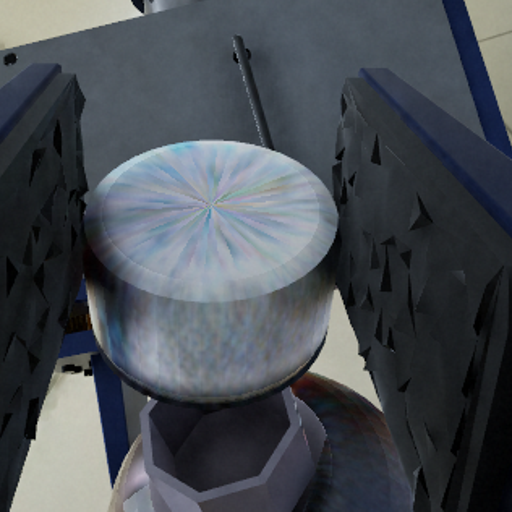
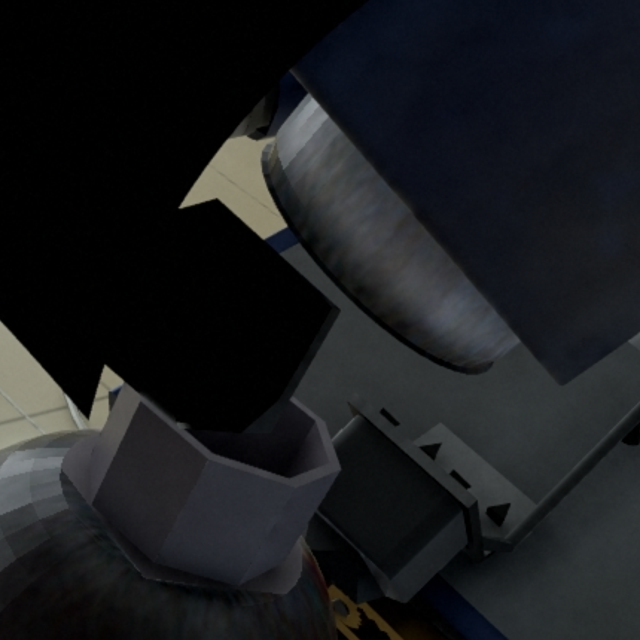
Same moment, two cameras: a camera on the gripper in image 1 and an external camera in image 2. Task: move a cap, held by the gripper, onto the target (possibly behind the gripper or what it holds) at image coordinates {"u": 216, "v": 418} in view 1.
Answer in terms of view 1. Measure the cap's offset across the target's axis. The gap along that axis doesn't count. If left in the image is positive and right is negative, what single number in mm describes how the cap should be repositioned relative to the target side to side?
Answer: +5.3 mm
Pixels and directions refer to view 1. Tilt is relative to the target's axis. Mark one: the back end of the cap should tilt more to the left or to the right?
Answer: left
